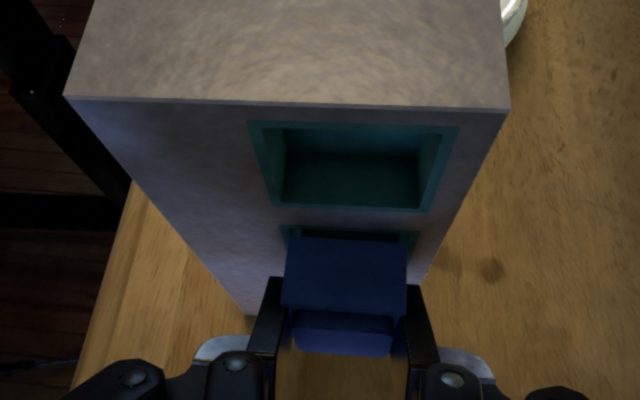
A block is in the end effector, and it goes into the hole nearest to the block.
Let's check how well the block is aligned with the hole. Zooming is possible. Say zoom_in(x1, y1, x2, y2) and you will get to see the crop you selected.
zoom_in(220, 180, 440, 400)
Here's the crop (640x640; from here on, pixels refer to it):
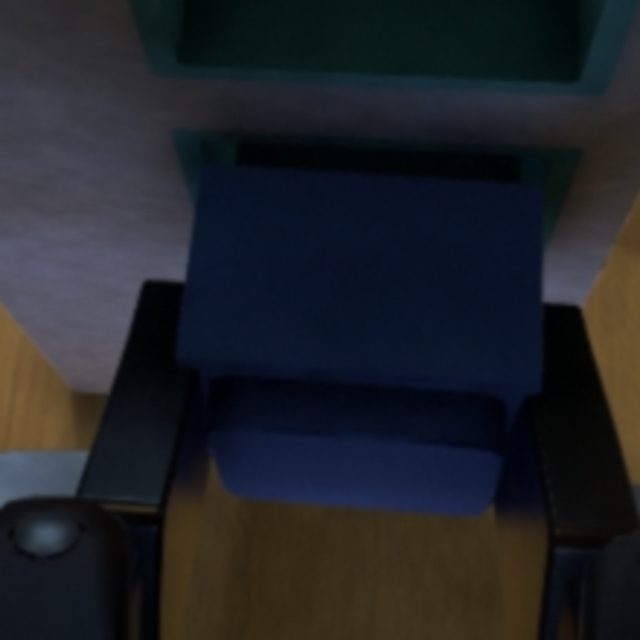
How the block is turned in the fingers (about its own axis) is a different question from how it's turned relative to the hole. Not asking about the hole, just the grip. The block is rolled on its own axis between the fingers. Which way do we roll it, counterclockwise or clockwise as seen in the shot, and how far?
Clockwise, 2.5°
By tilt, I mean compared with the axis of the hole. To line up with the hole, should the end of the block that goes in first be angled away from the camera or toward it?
toward
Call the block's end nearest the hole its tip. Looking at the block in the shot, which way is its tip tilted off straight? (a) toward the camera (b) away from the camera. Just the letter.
b
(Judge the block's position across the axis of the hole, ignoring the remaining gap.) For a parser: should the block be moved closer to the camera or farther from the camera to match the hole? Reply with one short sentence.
It should be moved farther from the camera.
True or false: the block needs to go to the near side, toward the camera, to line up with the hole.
False
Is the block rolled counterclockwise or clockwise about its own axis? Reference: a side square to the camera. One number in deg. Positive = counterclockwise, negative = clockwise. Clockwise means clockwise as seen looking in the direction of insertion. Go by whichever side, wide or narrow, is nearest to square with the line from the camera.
1.6
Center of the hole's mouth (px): (373, 206)
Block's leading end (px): (370, 238)
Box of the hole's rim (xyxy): [198, 139, 554, 262]
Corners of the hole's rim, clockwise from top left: (198, 139), (554, 157), (519, 262), (227, 246)
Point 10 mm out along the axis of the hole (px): (368, 301)
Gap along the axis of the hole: 4 mm
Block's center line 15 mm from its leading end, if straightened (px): (363, 386)
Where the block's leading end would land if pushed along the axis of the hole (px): (372, 201)
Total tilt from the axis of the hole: 4.8 degrees
